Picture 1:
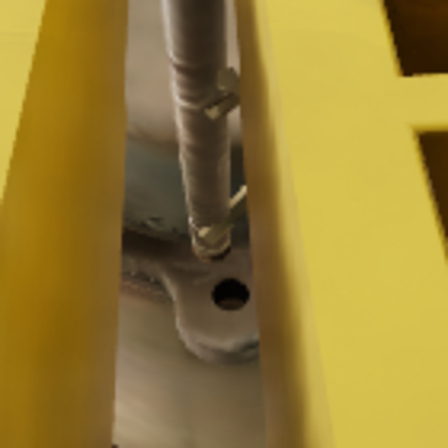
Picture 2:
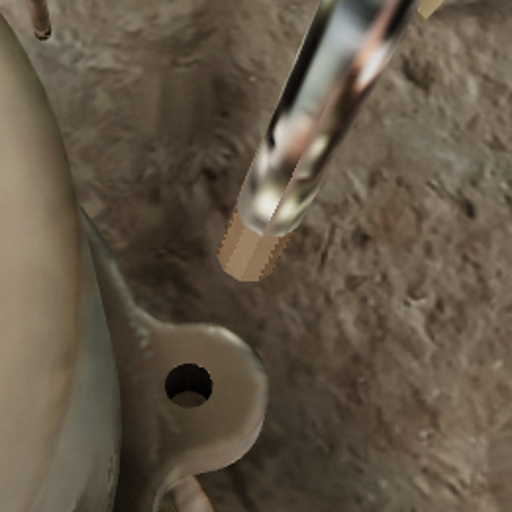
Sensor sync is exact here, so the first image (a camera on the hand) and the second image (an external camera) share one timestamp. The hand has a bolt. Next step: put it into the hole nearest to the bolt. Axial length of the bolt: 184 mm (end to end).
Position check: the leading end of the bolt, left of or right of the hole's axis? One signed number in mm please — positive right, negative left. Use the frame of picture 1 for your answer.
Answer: -2.3
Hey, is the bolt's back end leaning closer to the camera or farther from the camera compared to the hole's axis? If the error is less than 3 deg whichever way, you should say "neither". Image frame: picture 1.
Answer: Closer
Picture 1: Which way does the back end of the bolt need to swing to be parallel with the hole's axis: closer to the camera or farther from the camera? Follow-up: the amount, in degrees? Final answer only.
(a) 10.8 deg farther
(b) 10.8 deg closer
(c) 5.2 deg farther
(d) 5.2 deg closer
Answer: a
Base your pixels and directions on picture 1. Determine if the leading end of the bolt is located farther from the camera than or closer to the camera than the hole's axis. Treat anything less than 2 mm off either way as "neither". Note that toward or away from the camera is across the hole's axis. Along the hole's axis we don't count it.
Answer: Closer
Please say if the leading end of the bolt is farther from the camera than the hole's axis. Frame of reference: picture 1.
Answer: No
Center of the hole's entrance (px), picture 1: [230, 295]
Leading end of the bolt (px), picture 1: [212, 246]
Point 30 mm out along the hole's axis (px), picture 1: [227, 231]
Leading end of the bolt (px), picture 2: [245, 258]
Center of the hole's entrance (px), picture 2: [188, 385]
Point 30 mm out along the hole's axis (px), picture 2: [190, 271]
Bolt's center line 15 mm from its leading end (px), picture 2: [297, 150]
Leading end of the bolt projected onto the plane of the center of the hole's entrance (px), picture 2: [227, 395]
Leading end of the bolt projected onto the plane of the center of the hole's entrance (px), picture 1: [218, 319]
